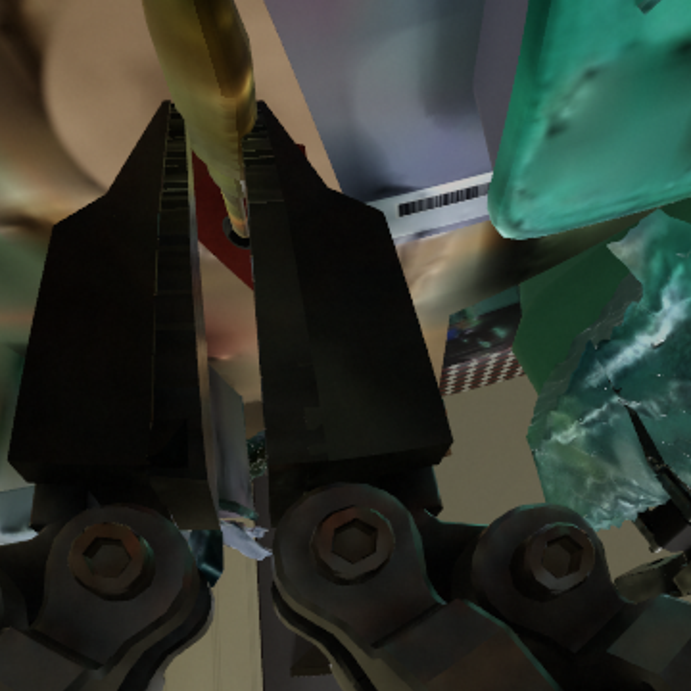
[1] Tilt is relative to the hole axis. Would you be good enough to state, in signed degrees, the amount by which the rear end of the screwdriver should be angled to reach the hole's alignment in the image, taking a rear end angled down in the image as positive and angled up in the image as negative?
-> +6°
